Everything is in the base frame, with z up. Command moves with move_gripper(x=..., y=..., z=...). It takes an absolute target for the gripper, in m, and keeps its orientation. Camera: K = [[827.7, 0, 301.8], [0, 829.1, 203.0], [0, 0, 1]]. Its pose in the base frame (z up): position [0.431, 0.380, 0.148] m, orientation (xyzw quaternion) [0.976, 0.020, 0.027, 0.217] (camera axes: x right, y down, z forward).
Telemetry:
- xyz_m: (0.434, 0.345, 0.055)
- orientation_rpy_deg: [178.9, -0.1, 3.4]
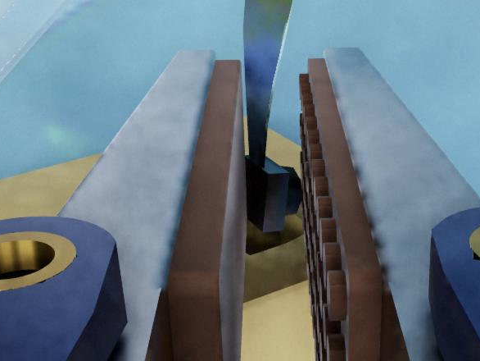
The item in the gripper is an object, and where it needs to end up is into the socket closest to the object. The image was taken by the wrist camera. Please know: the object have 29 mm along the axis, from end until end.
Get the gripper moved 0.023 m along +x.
move_gripper(x=0.457, y=0.345, z=0.055)
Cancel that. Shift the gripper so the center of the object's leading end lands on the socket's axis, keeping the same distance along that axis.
move_gripper(x=0.432, y=0.345, z=0.048)
